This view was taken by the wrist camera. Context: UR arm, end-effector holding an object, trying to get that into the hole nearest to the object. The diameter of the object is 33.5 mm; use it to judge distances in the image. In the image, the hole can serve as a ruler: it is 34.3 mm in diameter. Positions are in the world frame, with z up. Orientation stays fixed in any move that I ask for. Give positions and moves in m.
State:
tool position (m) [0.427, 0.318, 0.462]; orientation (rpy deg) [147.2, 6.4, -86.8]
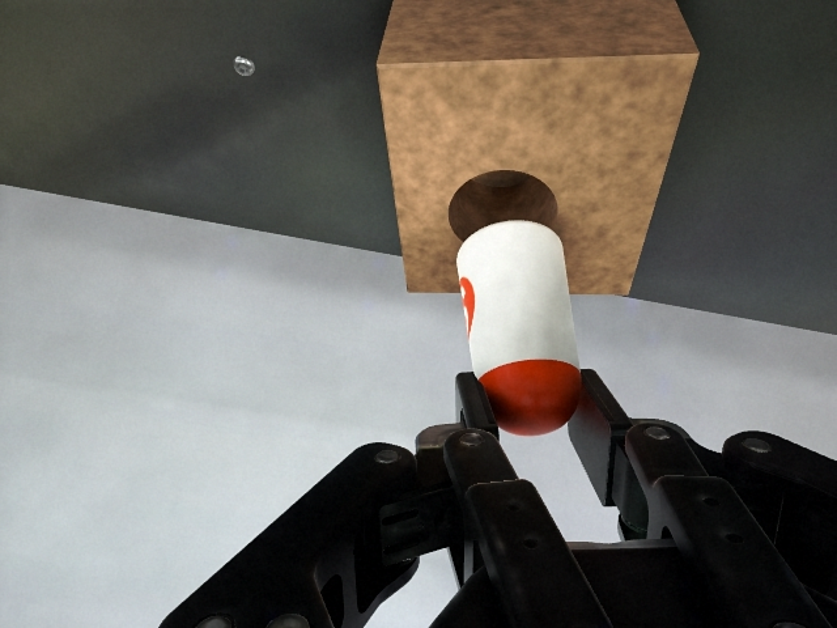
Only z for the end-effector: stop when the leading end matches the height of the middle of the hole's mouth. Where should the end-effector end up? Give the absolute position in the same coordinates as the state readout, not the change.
[0.427, 0.318, 0.455]
